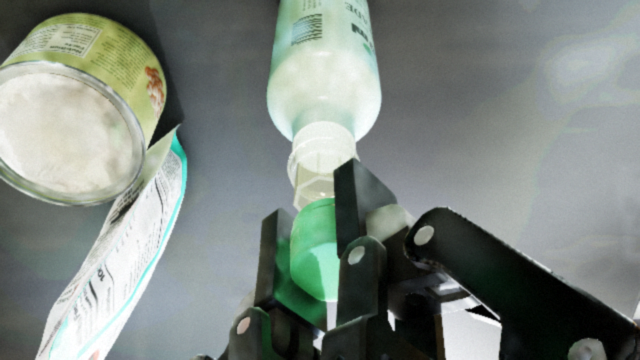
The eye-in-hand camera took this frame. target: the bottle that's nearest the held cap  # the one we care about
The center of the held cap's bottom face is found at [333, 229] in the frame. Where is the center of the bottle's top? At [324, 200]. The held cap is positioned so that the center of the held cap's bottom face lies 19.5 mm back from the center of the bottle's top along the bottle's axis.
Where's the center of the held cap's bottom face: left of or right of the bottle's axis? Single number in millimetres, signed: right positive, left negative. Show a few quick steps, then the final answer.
Leading end at [333, 229], bottle at [324, 200]
Gap along the axis ≈ 19.5 mm
Pushed straight on, it lands at [332, 189]
Its miss has a component of 8.9 px right
Scale that way ≈ 3.03 px/mm
Offset = 8.9 / 3.03 = 2.9 mm
So: 2.9

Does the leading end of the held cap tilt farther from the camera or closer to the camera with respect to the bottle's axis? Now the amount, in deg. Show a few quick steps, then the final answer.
Leading end at [333, 229]
10 mm back along its center line: [334, 252]
If it were straight, that would be at [334, 252]
The difference has a component of 0.1 px closer to the camera
At about 2.51 px/mm, that's 0.1 / 2.51 = 0.0 mm
Its back end leans asin(0.0 / 10) = 0° that way
So: 0 degrees

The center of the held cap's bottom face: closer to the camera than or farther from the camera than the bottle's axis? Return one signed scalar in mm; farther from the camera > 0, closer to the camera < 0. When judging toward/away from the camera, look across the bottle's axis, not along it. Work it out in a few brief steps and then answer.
Leading end at [333, 229], bottle at [324, 200]
Gap along the axis ≈ 19.5 mm
Pushed straight on, it lands at [332, 189]
Its miss has a component of 10.5 px closer to the camera
Scale that way ≈ 2.38 px/mm
Offset = 10.5 / 2.38 = 4.4 mm
So: -4.4

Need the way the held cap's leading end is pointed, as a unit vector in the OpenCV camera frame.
[0.00, -0.60, 0.80]

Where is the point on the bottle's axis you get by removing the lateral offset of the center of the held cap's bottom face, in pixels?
[324, 240]
